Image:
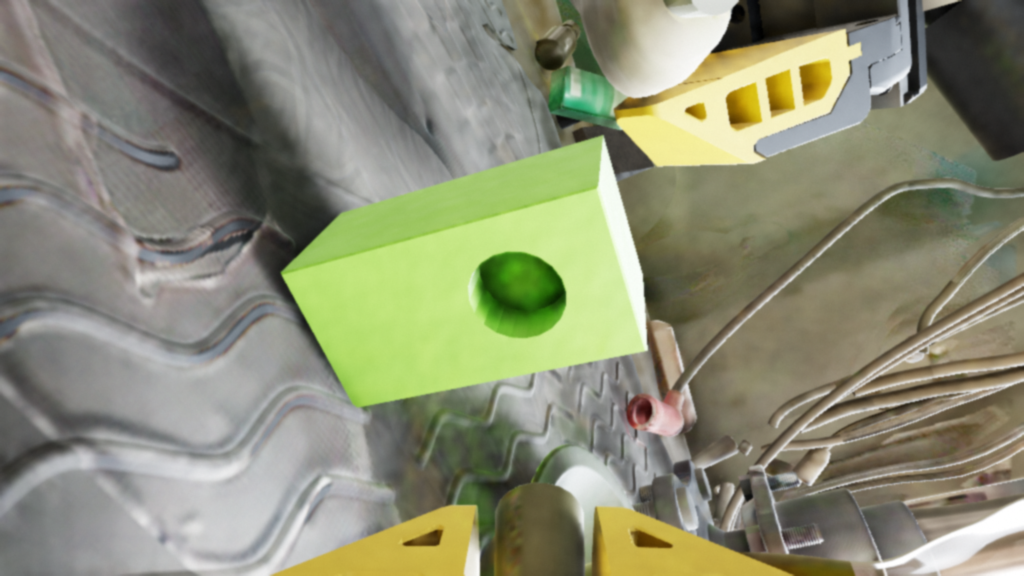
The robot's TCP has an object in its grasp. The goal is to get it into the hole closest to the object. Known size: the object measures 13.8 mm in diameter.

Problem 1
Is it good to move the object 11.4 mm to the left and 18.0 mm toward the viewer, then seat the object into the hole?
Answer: No. Swing the object's tail end 6 degrees to the left and 3 degrees away from the viewer, pivoting on its leading end. Then make that move, and push it straight in.
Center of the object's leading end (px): (539, 514)
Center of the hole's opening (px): (516, 296)
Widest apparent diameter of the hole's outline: 98 px
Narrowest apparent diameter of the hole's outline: 85 px
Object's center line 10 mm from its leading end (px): (539, 567)
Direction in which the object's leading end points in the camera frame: [0.03, -0.44, 0.89]
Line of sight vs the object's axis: 46 degrees
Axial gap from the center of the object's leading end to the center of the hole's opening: 34.5 mm
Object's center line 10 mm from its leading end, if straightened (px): (531, 568)
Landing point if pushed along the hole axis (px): (557, 382)
